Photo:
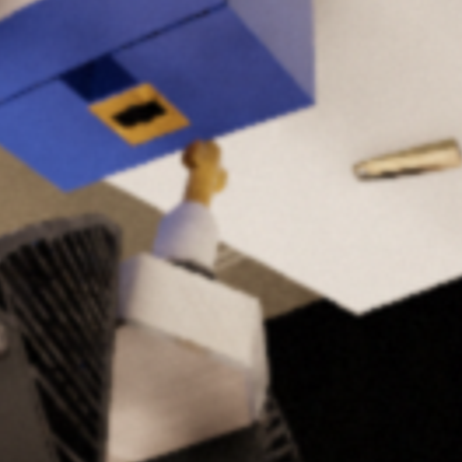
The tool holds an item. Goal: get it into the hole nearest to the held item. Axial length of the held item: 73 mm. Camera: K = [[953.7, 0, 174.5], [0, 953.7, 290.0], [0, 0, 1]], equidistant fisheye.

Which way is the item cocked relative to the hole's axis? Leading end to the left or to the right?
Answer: right
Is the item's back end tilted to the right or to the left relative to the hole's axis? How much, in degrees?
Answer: 7° left
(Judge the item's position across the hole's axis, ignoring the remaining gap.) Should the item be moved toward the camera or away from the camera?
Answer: away from the camera
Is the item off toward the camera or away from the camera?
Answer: toward the camera
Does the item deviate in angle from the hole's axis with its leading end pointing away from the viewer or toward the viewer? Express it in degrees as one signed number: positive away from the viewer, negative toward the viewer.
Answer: 17
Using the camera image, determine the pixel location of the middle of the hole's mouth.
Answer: x=139, y=116
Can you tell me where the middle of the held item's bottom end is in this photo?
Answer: x=210, y=144
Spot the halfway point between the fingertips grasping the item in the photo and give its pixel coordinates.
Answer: x=153, y=346
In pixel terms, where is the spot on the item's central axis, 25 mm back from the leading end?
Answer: x=192, y=217
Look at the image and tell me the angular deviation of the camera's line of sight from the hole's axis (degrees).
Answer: 53
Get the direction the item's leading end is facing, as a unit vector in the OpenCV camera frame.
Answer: [0.17, -0.70, 0.69]
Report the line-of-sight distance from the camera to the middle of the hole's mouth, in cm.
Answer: 22.6 cm
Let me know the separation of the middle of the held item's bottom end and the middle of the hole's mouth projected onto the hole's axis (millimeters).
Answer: 14.1
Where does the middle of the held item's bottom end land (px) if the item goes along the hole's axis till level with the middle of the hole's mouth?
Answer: x=213, y=94
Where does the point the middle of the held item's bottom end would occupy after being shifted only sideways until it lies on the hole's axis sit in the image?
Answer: x=134, y=164
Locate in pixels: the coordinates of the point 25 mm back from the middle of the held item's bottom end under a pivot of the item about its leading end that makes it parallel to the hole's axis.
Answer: x=204, y=242
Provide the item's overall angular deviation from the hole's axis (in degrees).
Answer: 18
